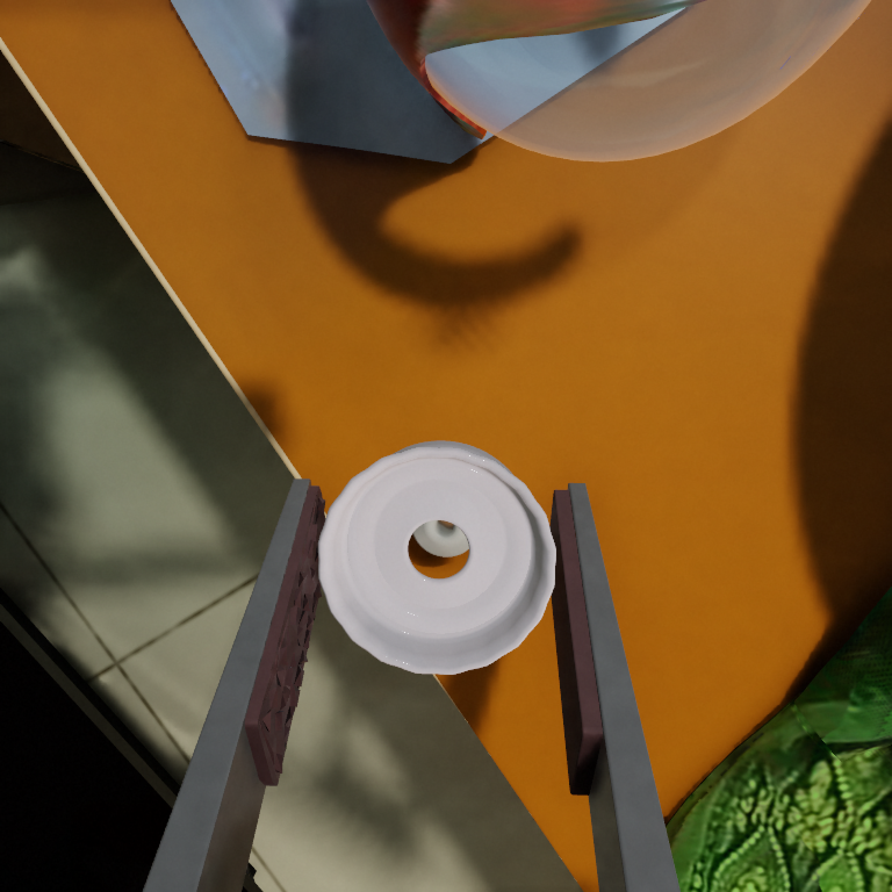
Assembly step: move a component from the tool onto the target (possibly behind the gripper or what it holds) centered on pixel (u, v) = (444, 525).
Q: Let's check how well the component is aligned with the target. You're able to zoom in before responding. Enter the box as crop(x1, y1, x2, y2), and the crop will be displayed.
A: crop(310, 400, 560, 650)
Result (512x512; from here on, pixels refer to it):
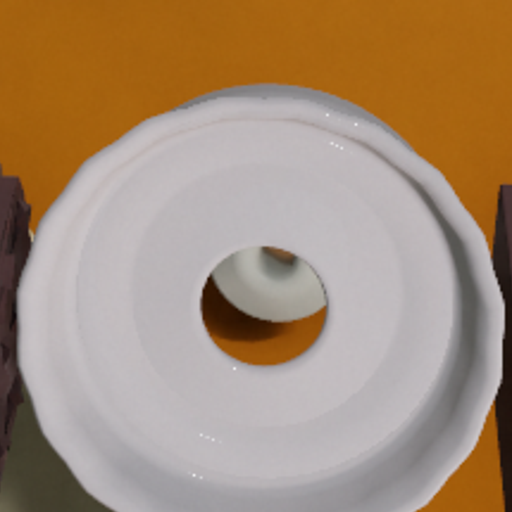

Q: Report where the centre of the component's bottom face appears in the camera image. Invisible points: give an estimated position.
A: (269,266)

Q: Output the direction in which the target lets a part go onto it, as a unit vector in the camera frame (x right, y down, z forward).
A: [0.11, -0.19, 0.97]

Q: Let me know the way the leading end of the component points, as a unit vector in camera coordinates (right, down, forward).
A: [0.04, -0.18, 0.98]

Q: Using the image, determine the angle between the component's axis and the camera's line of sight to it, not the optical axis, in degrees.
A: 17

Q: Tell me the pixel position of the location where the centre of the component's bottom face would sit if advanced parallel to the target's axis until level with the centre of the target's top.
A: (280,238)

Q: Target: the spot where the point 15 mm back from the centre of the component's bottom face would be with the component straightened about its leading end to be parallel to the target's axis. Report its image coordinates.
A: (252,311)

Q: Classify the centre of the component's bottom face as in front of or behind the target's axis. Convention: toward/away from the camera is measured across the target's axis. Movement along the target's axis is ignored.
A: In front

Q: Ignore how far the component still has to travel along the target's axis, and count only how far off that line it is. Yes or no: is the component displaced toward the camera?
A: Yes

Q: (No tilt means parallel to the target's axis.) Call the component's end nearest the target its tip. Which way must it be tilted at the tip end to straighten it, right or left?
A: right

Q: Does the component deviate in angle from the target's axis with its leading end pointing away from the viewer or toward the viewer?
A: Away

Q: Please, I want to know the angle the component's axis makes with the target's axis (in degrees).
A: 4
